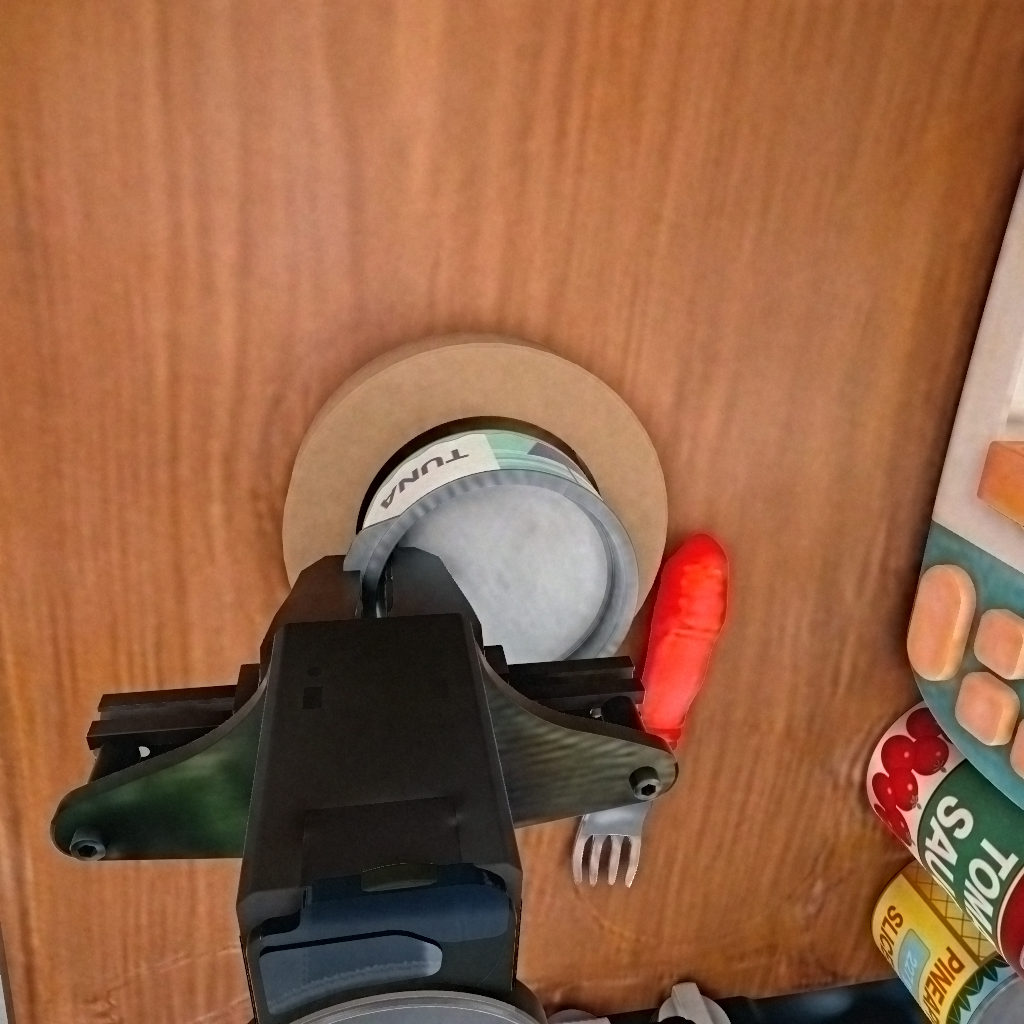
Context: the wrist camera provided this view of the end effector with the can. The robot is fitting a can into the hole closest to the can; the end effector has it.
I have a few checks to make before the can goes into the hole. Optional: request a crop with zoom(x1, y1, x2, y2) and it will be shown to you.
zoom(230, 250, 730, 750)
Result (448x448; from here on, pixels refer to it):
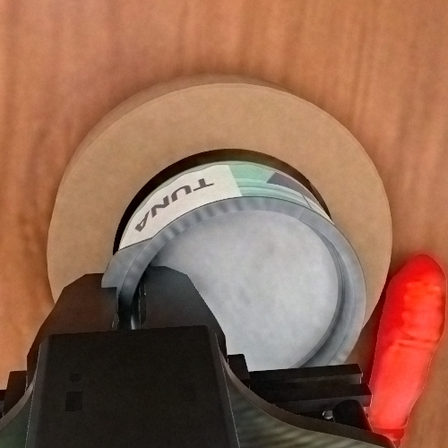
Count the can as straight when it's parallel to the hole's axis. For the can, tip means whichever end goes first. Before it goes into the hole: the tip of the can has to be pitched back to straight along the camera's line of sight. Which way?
Away from the lens
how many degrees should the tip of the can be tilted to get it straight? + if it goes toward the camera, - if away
-3°
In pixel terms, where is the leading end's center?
[226, 262]
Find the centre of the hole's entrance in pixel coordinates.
[227, 259]
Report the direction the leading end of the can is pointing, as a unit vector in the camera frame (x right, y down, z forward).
[-0.19, -0.40, 0.90]
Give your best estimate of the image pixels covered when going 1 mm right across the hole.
3.3
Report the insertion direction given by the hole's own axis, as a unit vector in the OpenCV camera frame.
[-0.18, -0.34, 0.92]
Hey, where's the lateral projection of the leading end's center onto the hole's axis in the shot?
[228, 262]
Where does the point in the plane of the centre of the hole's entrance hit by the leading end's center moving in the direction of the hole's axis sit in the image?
[225, 259]
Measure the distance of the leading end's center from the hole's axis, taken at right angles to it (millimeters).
0.4 mm
